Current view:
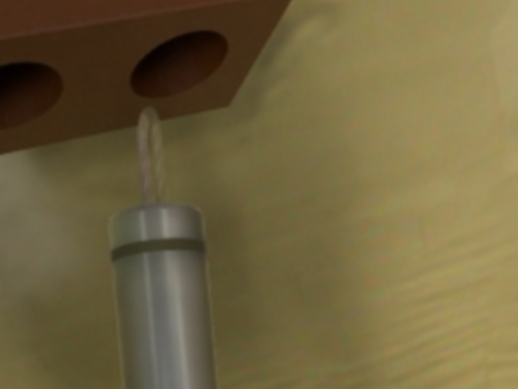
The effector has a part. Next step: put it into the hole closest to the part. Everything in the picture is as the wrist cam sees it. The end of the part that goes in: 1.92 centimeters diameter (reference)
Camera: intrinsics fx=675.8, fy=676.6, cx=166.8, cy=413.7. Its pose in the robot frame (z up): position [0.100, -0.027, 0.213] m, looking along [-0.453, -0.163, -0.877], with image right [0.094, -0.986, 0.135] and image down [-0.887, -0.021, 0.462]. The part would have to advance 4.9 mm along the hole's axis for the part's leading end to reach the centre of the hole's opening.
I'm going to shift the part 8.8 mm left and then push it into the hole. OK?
Not yet. That move goes the wrong way. Swing the part's back end 15° right and 2° closer to the camera, pivoting on its leading end. Move the part 8.8 mm right. Then slide it straight in.
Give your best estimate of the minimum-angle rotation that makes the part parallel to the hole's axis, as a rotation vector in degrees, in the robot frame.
[5, 7, 13]
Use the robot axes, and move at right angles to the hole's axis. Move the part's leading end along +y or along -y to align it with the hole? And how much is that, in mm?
7.7 mm -y
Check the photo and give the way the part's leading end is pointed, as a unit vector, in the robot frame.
[0.89, 0.11, -0.44]
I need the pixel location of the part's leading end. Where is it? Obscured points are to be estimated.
[146, 109]
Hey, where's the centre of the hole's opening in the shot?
[179, 66]
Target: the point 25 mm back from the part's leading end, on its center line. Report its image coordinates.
[157, 236]
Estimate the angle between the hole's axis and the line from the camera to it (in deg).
63
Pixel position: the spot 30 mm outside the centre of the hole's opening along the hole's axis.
[231, 209]
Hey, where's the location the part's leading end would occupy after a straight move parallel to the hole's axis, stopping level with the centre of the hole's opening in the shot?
[137, 86]
